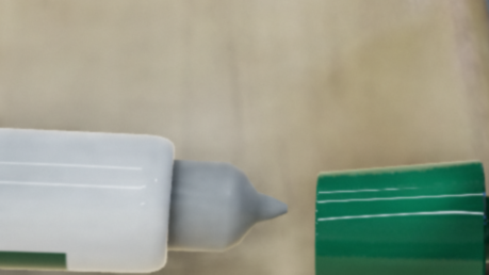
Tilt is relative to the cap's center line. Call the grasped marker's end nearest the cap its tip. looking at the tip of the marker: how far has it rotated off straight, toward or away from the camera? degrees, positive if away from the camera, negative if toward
+6°

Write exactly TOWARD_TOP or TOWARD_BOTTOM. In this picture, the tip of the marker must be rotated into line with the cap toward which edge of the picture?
TOWARD_TOP

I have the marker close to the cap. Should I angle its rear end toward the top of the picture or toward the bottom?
Bottom

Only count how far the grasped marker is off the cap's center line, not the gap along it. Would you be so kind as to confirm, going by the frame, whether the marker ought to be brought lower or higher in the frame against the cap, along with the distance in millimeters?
Lower, 2.8 mm

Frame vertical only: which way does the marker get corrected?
Toward the bottom

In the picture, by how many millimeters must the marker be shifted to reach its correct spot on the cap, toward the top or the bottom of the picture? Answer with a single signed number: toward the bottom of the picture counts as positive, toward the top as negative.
+2.8 mm
